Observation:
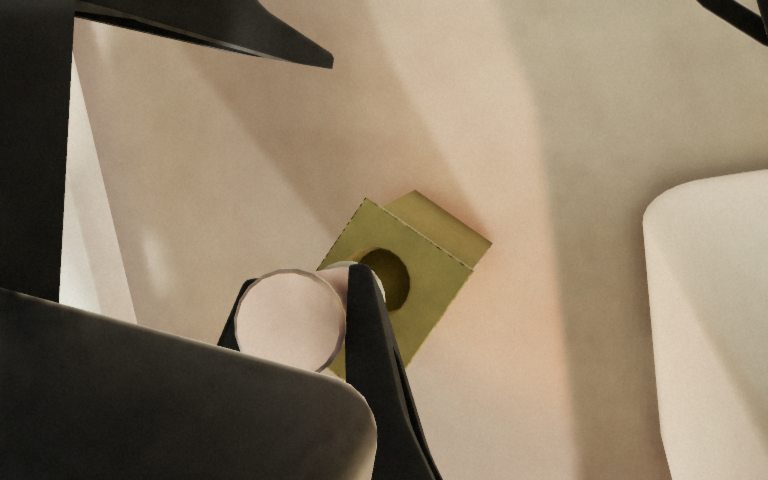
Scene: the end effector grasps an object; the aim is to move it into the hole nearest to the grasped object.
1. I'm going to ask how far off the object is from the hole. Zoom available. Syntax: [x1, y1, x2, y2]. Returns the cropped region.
[250, 200, 440, 390]
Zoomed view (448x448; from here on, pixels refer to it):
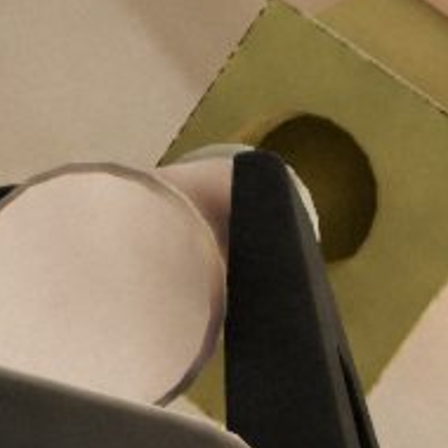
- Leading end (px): (230, 234)
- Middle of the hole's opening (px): (292, 196)
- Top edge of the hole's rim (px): (292, 110)
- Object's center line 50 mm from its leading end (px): (99, 291)
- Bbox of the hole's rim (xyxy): [208, 111, 376, 281]
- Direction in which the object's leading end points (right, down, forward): [0.13, 0.01, 0.99]

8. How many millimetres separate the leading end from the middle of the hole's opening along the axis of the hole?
Hard to tell when looking along the axis: probably 25 to 45 mm. A side view would settle it.
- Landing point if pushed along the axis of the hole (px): (275, 217)
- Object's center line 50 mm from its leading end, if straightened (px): (103, 281)

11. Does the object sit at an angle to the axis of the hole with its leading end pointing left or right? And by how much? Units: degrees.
Right, 0.4°

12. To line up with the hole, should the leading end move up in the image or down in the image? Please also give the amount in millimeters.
Up, 2.5 mm

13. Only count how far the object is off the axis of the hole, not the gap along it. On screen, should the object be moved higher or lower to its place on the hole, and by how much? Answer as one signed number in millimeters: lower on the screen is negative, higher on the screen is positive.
+2.5 mm

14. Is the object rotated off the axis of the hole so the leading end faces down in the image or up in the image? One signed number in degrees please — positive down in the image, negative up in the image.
-0.9

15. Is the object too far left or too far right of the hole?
left
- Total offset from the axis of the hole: 3.2 mm
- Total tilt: 0.9°
